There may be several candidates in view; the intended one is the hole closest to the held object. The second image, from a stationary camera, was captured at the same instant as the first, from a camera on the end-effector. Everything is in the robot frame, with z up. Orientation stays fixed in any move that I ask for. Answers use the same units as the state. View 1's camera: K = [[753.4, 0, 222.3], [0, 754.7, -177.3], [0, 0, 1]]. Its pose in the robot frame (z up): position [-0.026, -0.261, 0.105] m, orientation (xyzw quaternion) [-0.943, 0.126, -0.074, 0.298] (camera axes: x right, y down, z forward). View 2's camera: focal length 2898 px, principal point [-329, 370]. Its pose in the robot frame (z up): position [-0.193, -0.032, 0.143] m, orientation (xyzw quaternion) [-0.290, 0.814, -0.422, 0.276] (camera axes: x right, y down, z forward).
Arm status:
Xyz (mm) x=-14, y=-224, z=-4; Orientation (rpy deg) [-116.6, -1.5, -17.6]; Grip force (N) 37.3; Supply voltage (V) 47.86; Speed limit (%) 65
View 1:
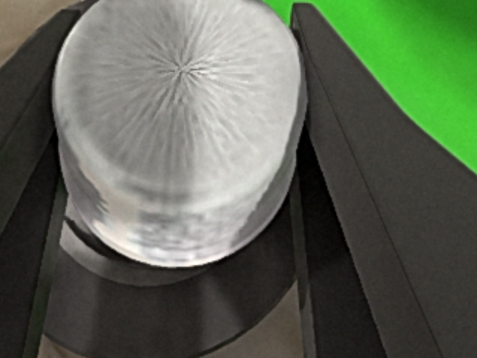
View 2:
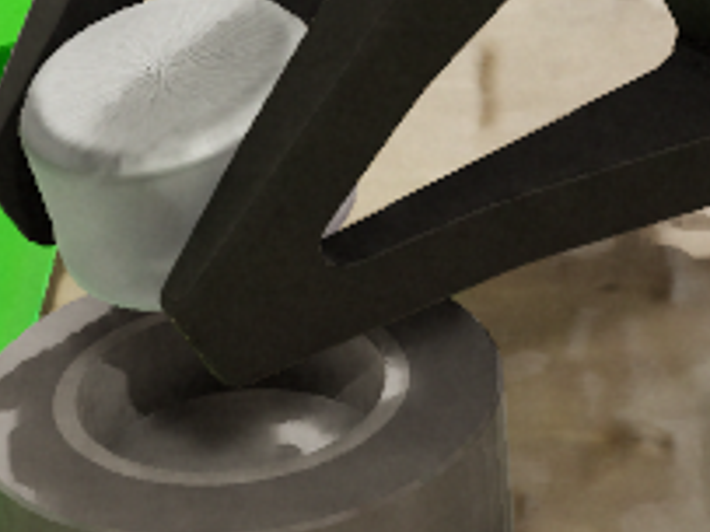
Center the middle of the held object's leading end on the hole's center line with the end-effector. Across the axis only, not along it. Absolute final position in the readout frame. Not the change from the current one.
x=-17, y=-220, z=-4
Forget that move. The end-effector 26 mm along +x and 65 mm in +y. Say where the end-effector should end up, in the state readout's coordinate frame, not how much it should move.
x=12, y=-159, z=-4
